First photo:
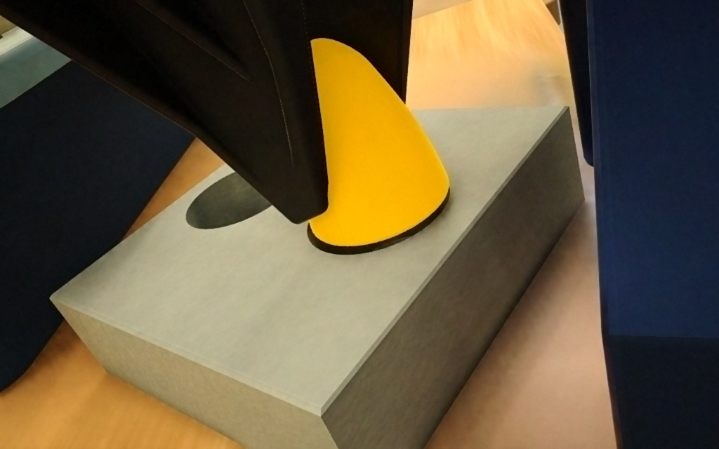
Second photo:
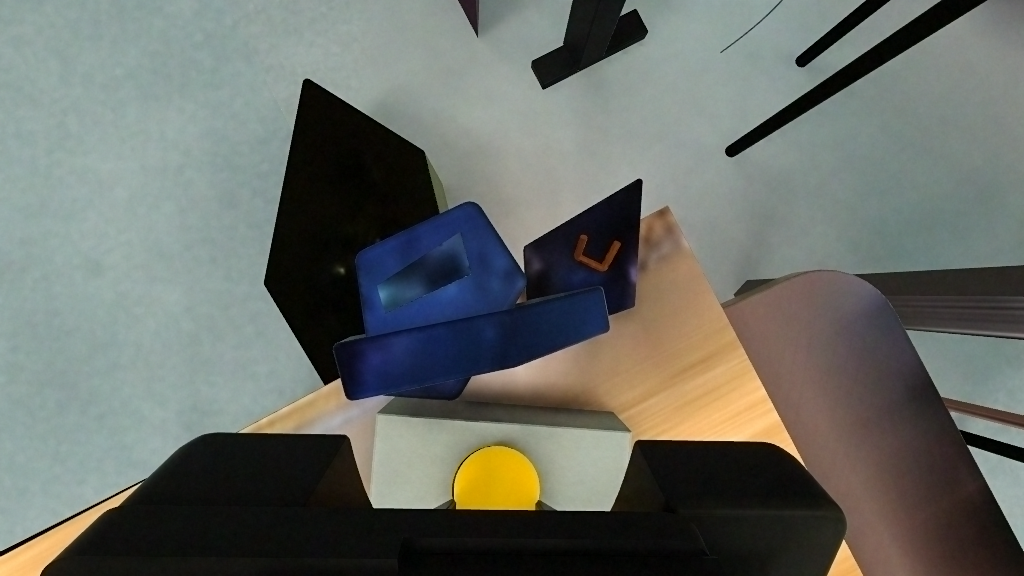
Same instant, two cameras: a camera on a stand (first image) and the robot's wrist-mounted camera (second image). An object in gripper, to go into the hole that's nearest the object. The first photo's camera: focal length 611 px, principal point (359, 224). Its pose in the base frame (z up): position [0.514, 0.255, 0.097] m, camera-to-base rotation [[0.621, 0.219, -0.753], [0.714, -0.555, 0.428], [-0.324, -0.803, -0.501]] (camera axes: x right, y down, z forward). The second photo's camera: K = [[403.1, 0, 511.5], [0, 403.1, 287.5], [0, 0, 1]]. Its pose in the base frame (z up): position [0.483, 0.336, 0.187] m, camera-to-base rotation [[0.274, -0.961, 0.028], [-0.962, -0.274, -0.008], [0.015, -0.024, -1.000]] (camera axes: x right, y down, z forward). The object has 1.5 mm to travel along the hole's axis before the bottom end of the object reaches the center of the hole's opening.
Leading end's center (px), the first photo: (379, 203)
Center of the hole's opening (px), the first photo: (376, 207)
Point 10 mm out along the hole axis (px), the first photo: (362, 170)
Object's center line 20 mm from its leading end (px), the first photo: (348, 125)
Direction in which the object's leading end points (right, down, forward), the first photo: [0.34, 0.81, 0.48]
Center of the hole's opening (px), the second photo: (496, 490)
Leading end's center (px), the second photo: (497, 487)
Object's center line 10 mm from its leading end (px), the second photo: (496, 501)
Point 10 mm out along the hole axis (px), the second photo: (495, 503)
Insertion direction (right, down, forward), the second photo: [-0.01, 0.02, 1.00]
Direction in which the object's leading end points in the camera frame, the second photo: [-0.01, 0.00, 1.00]
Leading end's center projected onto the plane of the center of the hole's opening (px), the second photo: (497, 486)
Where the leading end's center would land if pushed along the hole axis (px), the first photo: (381, 209)

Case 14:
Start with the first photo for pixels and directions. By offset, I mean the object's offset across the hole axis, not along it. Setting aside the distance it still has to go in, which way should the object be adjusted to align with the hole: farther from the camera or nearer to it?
Farther

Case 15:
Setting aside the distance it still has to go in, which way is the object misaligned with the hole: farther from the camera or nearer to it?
Nearer

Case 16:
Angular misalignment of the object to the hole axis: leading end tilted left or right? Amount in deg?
1 degree right

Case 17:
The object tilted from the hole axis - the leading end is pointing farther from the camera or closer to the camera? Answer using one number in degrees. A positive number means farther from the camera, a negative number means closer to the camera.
-1
